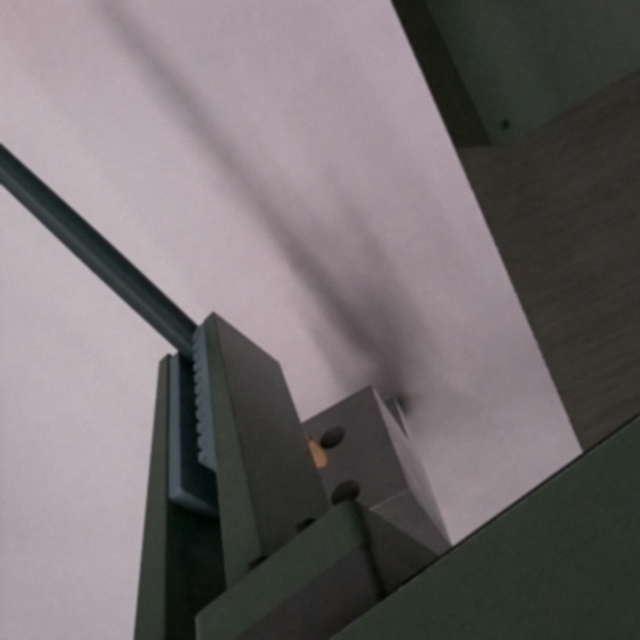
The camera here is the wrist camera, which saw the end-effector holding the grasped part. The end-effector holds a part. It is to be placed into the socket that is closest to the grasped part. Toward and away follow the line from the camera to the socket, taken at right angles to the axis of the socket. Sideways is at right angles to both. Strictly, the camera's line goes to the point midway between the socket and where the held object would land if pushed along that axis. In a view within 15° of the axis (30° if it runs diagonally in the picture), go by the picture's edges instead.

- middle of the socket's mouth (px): (345, 493)
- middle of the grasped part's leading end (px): (324, 465)
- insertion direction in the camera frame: [0.50, 0.73, 0.47]
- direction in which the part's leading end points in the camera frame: [0.67, 0.69, 0.26]
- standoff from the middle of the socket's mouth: 12.2 mm
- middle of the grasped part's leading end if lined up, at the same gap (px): (323, 467)
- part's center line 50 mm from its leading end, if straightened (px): (216, 333)
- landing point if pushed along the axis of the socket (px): (346, 491)

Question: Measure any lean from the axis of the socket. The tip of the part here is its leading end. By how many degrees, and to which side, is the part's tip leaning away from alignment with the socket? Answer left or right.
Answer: 7 degrees, right

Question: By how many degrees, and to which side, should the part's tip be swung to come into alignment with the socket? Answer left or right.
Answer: 7 degrees, left

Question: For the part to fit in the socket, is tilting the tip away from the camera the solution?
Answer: Yes
